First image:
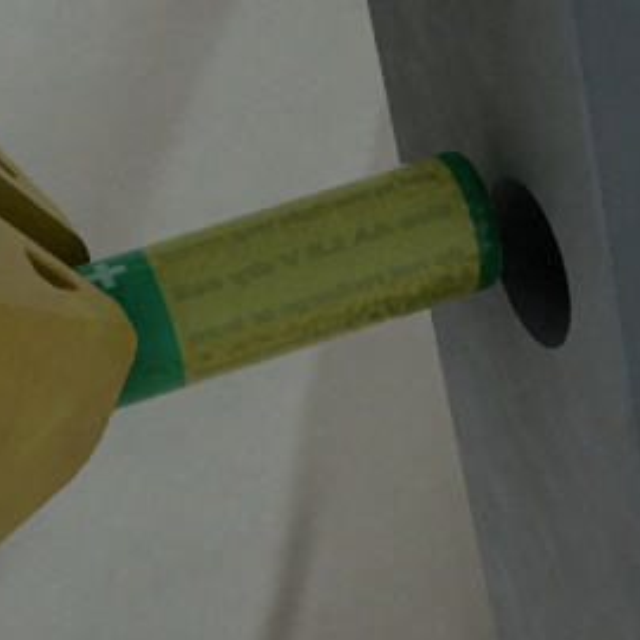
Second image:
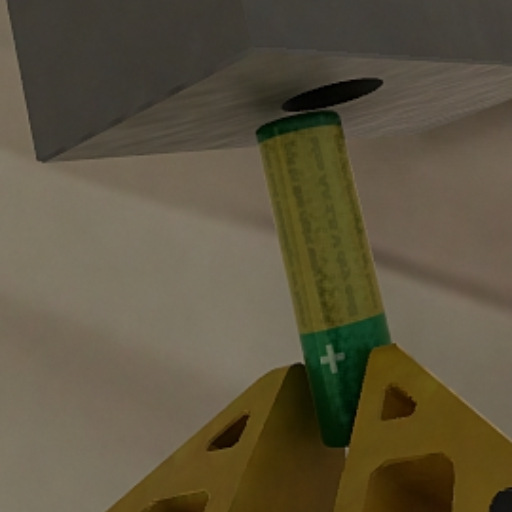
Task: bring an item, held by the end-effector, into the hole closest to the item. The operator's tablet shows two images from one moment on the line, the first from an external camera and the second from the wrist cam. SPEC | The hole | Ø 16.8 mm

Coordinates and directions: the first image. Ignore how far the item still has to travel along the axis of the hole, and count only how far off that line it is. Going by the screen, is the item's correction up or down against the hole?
The correction is down on the screen.

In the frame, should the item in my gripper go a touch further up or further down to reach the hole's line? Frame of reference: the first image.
down

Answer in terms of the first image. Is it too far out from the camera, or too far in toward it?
Too far out from the camera, 3 mm.

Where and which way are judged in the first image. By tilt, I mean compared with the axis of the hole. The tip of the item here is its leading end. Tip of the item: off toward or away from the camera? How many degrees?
Toward, 2°
